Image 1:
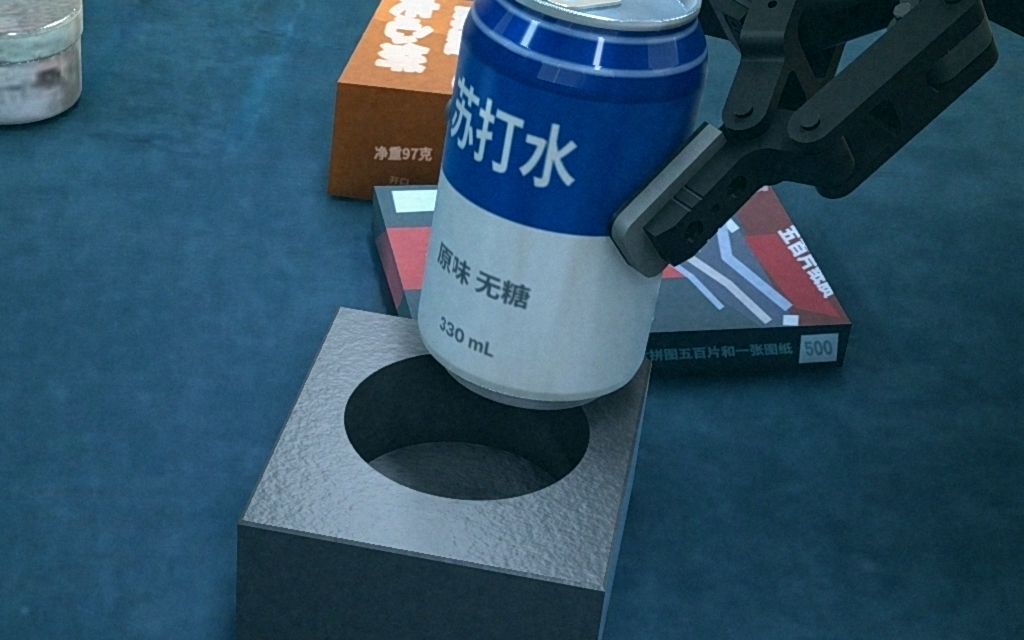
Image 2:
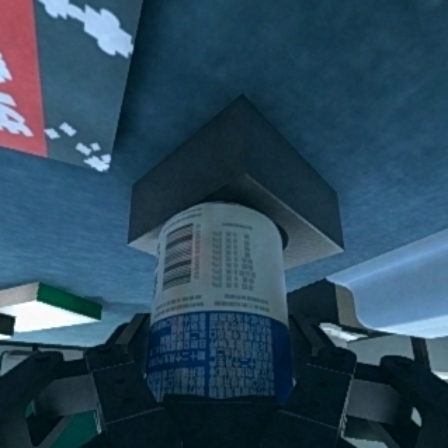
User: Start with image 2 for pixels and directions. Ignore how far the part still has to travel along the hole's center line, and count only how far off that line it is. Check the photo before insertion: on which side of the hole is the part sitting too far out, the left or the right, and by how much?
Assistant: The left, 7.8 mm
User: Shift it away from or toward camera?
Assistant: Away
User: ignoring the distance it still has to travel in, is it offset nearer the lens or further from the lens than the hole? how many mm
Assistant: nearer the lens, 26.3 mm
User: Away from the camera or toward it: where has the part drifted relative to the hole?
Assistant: Toward it
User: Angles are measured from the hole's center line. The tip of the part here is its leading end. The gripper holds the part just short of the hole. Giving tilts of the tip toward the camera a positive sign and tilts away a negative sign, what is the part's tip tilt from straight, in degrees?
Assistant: -6°
